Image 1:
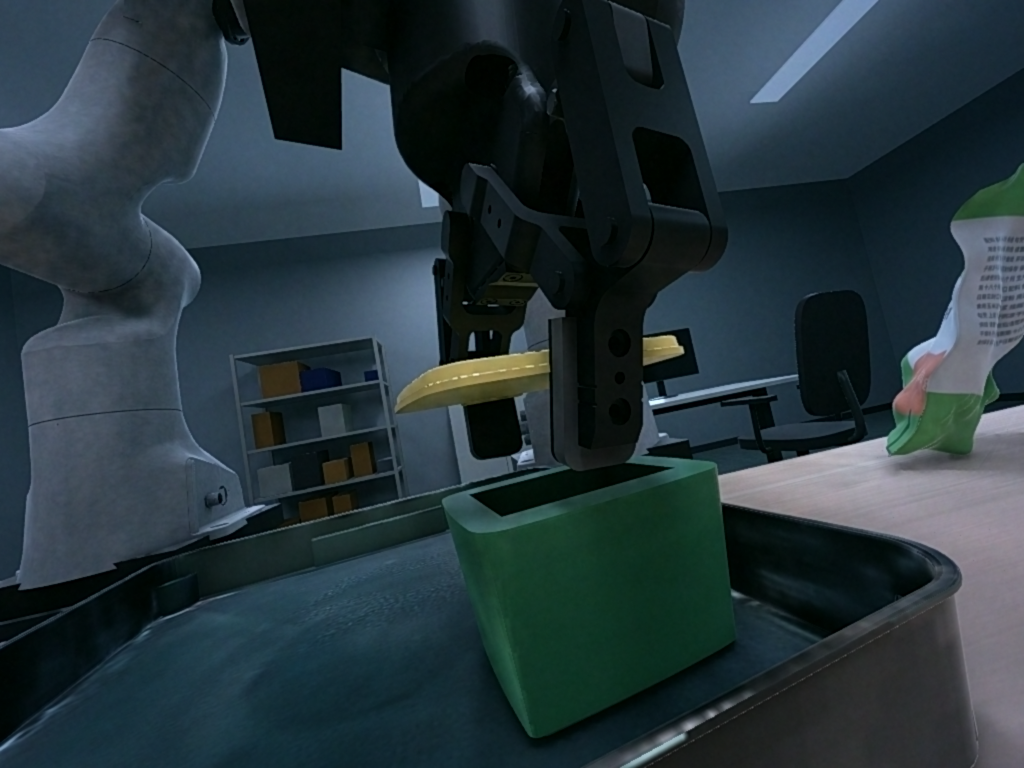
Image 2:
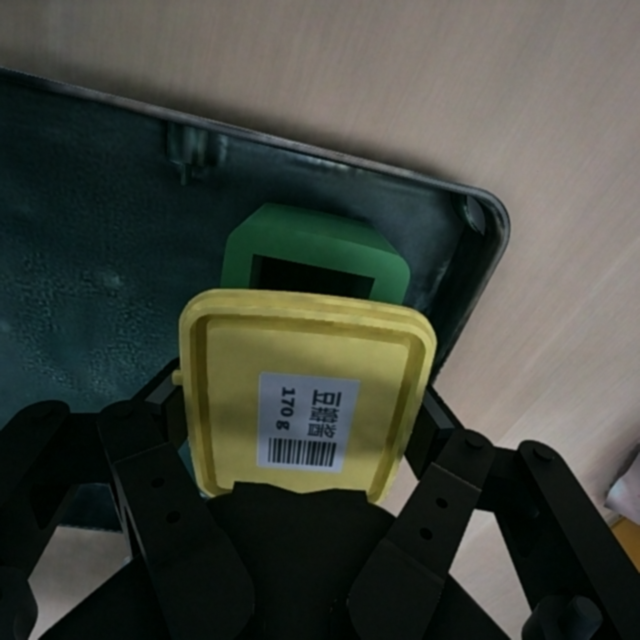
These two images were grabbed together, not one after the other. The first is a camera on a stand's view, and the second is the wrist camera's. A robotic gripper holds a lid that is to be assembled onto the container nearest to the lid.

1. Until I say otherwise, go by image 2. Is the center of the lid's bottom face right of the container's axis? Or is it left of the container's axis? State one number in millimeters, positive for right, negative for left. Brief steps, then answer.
Leading end at (296, 411), container at (303, 335)
Gap along the axis ≈ 34.7 mm
Pushed straight on, it lands at (300, 349)
Its miss has a component of 1.5 px left
Scale that way ≈ 2.47 px/mm
Offset = 1.5 / 2.47 = 0.6 mm
So: -0.6
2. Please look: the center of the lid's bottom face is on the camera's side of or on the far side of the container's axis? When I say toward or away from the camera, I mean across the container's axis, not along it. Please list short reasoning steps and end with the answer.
Image 2: leading end at (296, 411), container at (303, 335)
Image 1: leading end at (529, 389), container at (565, 482)
Let g be the gap along the axis, d the offset away from image 2's camera, and s the offset to the right in image 2
s ≈ -0.6 mm
In image 2 it looks 25.0 mm out along the axis: 0.56 g + 0.83 d = 25.0
In image 1 it looks 33.5 mm out along the axis: 0.98 g - 0.1 d - 0.17 s = 33.5
Solving: g = 34.8 mm, d = 6.7 mm
So: far side
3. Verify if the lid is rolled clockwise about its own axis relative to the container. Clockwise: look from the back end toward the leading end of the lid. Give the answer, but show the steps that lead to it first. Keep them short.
Across its leading end, its midline runs from (178, 401) to (411, 420)
Matched to the container, that would run from (177, 389) to (406, 431)
So it's rolled about 8° counterclockwise
So: no
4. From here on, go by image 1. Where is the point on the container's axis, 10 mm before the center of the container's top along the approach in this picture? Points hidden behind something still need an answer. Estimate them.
(559, 454)
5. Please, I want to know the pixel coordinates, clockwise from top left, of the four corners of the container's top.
(436, 497), (615, 453), (739, 463), (465, 541)
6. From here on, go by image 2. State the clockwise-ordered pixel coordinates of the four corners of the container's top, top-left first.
(228, 212), (424, 259), (356, 423), (206, 397)
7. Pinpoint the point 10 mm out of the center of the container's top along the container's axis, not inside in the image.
(302, 350)
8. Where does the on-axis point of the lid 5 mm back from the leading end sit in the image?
(295, 423)
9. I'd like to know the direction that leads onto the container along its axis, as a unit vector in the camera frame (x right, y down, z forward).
[0.00, -0.52, 0.85]
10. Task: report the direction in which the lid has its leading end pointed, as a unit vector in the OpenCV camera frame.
[0.01, -0.52, 0.85]
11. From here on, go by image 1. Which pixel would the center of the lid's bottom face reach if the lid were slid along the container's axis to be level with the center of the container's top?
(548, 487)
